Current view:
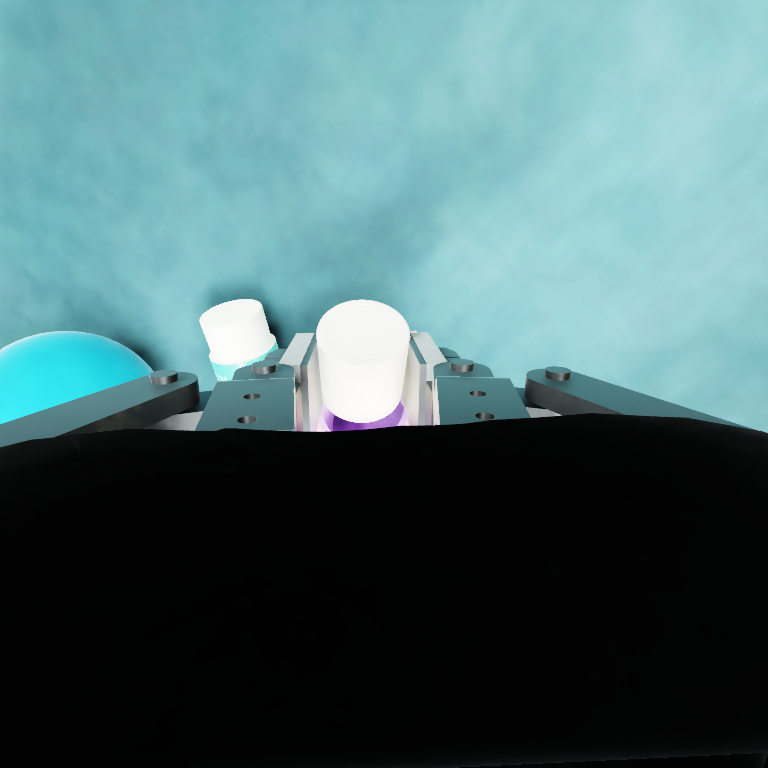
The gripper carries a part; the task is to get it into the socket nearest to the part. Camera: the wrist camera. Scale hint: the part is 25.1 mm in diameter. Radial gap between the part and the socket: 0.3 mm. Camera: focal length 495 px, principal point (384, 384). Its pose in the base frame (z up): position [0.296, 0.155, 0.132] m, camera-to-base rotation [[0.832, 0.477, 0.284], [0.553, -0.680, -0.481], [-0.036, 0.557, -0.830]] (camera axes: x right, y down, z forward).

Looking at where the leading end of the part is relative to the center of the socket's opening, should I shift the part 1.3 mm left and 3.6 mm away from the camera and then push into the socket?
No. That move goes the wrong way. Tilt the part's rear end 13° left and 8° toward the camera, pivoting on its leading end. Move the part 1.3 mm left and 3.6 mm toward the camera. Then push it straight in.

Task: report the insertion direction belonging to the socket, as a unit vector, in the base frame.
[0.55, -0.66, -0.52]

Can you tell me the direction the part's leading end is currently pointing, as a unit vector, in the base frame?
[0.46, -0.83, -0.32]
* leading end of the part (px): (361, 388)
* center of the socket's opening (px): (363, 405)
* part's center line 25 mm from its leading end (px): (363, 333)
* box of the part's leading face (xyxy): [320, 357, 401, 423]
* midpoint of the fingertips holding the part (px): (363, 372)
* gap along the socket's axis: 4.1 mm
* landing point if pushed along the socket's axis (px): (363, 394)
